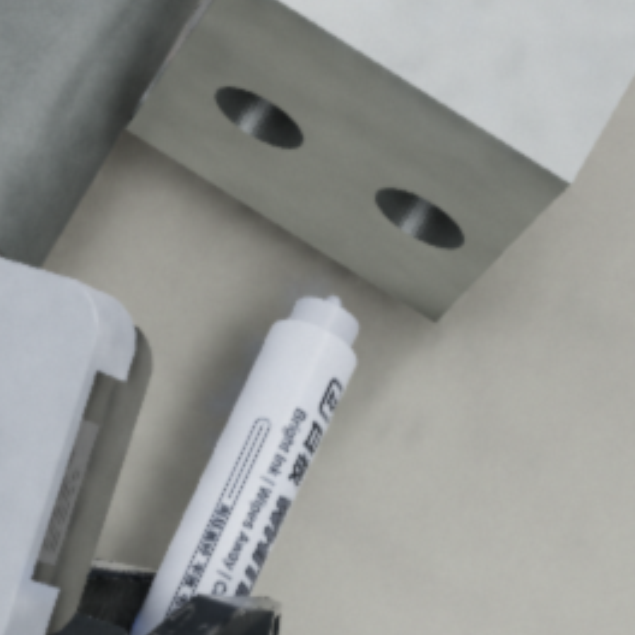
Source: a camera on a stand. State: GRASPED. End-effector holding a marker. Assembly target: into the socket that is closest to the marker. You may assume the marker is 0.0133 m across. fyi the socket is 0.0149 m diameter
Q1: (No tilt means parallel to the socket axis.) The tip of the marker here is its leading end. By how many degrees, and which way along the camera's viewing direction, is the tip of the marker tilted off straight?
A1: 2° away from the camera
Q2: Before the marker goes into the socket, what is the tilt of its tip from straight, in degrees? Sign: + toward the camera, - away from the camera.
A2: -2°
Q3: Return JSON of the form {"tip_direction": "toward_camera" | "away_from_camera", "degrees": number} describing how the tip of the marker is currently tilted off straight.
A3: {"tip_direction": "away_from_camera", "degrees": 2}
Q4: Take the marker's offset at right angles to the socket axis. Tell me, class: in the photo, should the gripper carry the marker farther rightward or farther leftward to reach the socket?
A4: It should carry it farther rightward.
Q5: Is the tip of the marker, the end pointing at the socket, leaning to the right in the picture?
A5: No
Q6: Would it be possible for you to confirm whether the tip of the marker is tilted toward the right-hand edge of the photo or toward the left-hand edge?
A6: It is tilted toward the left-hand edge.
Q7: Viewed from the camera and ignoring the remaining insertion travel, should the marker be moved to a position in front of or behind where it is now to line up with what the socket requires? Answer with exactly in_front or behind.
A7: behind
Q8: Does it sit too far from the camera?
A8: No.
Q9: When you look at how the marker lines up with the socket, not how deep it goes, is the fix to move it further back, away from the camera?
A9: Yes
